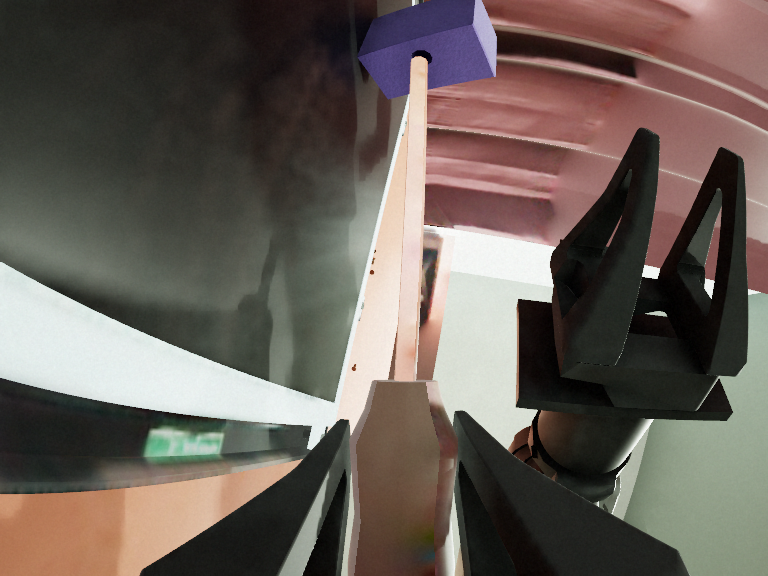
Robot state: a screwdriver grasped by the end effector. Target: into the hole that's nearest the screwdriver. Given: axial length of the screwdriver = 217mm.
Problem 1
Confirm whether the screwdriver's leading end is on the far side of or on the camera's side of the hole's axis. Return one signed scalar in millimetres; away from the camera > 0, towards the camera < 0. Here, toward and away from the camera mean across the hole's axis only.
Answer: -4
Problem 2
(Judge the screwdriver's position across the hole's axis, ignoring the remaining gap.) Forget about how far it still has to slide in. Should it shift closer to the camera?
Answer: No
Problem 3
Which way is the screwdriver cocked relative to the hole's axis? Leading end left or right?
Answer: left
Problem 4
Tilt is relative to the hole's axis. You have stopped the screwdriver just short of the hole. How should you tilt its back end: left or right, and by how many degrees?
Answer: Left, 10°
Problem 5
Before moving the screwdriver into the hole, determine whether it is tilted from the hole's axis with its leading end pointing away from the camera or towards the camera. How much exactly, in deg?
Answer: towards, 7°
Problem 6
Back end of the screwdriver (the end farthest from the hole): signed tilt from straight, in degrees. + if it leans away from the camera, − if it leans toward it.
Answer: 7°
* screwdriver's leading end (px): (419, 61)
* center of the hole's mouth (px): (421, 58)
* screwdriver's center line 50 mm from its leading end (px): (419, 182)
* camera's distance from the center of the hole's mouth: 15.4 cm
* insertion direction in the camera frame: [0.20, -0.93, 0.31]
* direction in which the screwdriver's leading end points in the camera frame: [0.04, -0.98, 0.18]
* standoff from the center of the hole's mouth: 7 mm
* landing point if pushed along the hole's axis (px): (421, 50)
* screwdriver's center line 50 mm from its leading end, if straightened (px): (393, 168)
